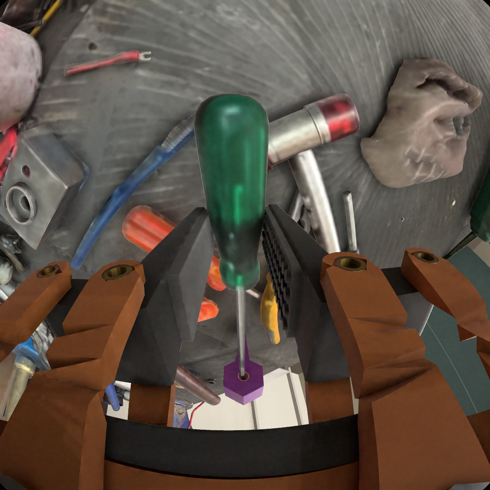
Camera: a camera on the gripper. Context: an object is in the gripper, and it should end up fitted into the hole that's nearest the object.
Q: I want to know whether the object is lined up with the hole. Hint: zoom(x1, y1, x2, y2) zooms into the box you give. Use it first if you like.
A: zoom(200, 330, 300, 430)
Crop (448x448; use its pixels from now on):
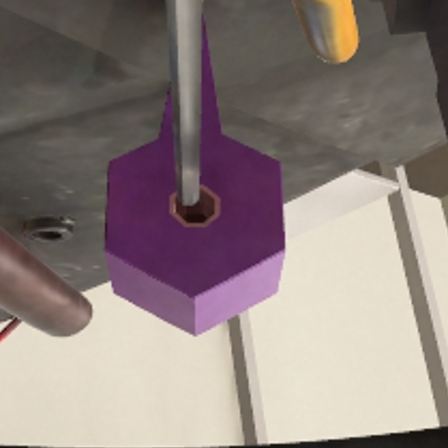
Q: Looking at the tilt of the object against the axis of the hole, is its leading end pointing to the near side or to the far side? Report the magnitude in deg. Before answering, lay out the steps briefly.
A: Leading end at (188, 196)
50 mm back along its center line: (180, 96)
If it were straight, that would be at (186, 90)
The difference has a component of 5.3 px to the near side
At about 4.64 px/mm, that's 5.3 / 4.64 = 1.1 mm
Its tail end leans asin(1.1 / 50) = 1° that way, so its leading end points to the far side
So: far side, 1°
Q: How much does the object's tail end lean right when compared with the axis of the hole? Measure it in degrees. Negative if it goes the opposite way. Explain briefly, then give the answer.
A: Leading end at (188, 196)
50 mm back along its center line: (180, 96)
If it were straight, that would be at (186, 90)
The difference has a component of 5.7 px left
At about 5.49 px/mm, that's 5.7 / 5.49 = 1.0 mm
Its tail end leans asin(1.0 / 50) = 1° that way, so its leading end points right
So: -1
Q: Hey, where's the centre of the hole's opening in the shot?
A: (194, 205)
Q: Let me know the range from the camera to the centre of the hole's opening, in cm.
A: 25.3 cm
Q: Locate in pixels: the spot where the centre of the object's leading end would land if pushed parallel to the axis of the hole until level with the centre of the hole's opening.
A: (188, 212)
